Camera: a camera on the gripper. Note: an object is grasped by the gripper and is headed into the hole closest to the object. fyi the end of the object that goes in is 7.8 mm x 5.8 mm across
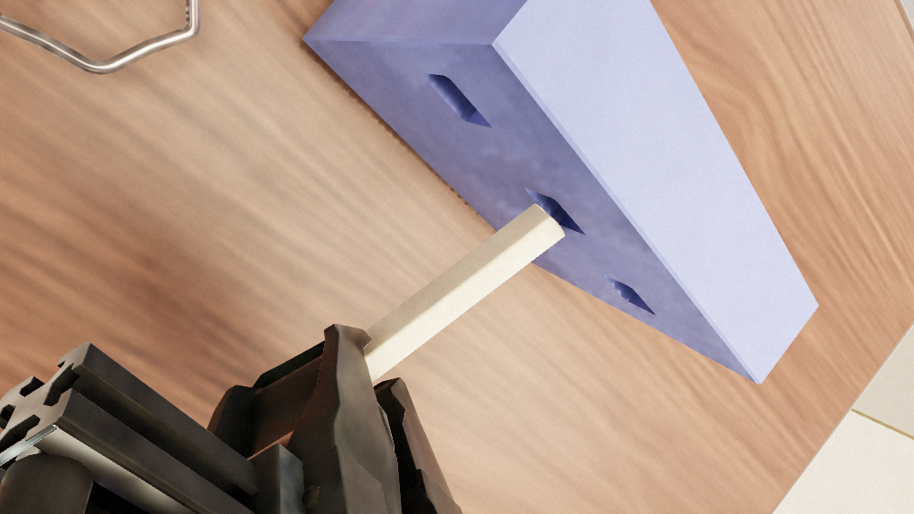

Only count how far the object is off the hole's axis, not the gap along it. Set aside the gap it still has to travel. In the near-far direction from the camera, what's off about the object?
It's too near the camera.
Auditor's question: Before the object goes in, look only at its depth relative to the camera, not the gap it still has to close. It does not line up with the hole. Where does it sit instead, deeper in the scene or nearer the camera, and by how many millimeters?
Nearer the camera, 5 mm
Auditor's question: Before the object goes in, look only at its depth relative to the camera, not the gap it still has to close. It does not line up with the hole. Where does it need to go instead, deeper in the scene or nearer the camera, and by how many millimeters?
Deeper in the scene, 5 mm
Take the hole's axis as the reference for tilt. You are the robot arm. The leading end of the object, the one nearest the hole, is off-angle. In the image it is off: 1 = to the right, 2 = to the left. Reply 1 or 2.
1
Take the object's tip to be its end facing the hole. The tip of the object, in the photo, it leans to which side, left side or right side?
right
